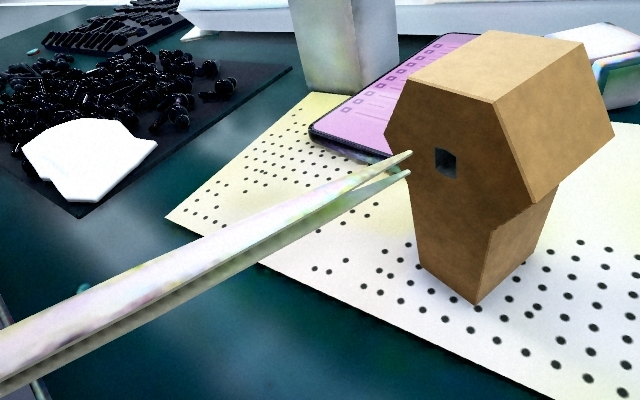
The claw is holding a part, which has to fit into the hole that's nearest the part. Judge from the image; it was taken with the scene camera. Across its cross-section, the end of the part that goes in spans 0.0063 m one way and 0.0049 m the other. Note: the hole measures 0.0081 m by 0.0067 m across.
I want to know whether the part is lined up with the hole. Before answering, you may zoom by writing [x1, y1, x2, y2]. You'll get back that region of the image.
[290, 40, 490, 240]
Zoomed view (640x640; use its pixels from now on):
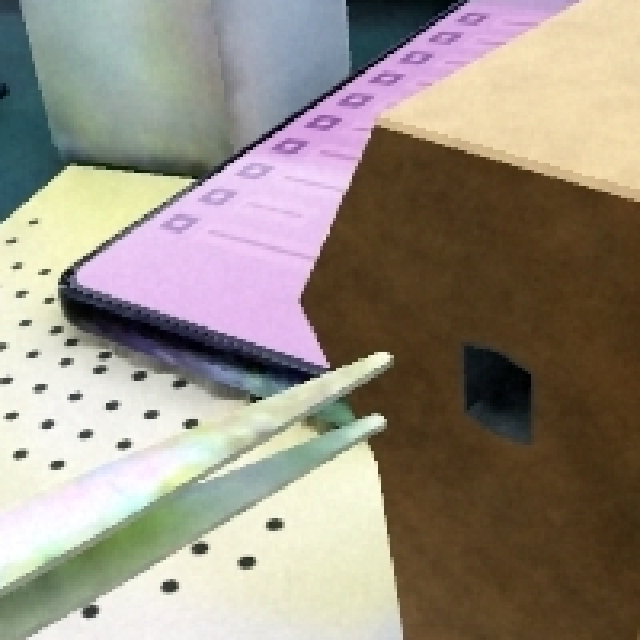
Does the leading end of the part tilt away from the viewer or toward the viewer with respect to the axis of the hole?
Away
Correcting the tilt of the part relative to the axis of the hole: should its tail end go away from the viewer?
Yes
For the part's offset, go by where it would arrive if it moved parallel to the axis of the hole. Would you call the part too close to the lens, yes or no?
Yes
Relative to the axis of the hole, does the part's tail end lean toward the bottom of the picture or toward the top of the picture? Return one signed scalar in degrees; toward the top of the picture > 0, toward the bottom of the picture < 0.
6
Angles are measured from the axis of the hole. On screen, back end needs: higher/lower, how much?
Lower, 6°
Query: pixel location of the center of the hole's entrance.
(497, 393)
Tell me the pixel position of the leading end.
(384, 389)
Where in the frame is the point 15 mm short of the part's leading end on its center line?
(232, 463)
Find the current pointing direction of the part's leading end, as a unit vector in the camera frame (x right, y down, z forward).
[0.82, -0.39, 0.43]
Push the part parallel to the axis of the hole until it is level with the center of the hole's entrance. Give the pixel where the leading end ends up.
(495, 315)
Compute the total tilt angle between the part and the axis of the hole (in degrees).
9
